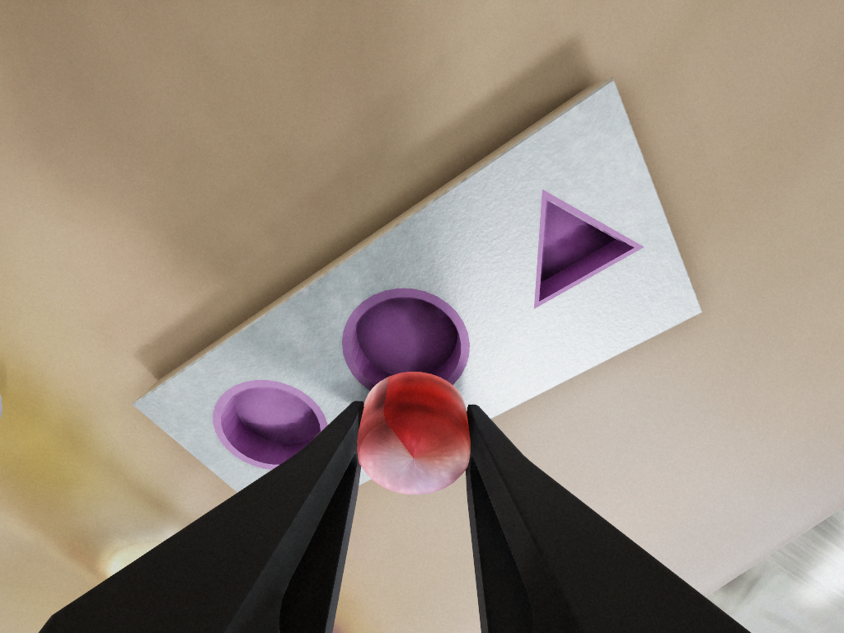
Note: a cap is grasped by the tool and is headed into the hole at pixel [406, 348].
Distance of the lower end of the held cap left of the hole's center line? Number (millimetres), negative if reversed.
-3.6

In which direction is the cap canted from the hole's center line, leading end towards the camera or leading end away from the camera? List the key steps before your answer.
Leading end at (415, 414)
10 mm back along its center line: (414, 438)
If it were straight, that would be at (414, 437)
The difference has a component of 1.6 px away from the camera
At about 2.72 px/mm, that's 1.6 / 2.72 = 0.6 mm
Its tail end leans asin(0.6 / 10) = 3° that way, so its leading end points towards the camera
Answer: Towards

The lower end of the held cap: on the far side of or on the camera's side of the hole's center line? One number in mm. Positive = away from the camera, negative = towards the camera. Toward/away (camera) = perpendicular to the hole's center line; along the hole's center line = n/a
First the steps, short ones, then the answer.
Leading end at (415, 414), hole at (406, 348)
Gap along the axis ≈ 4.8 mm
Pushed straight in, it lands at (415, 404)
Its miss has a component of 55.6 px away from the camera
Scale that way ≈ 2.72 px/mm
Offset = 55.6 / 2.72 = 20.4 mm
Answer: 20.4
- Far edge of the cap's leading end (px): (413, 452)
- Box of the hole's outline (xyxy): [351, 297, 460, 394]
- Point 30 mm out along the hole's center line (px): (401, 413)
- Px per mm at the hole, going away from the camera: 2.9
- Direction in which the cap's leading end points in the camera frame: [0.00, -0.46, 0.89]
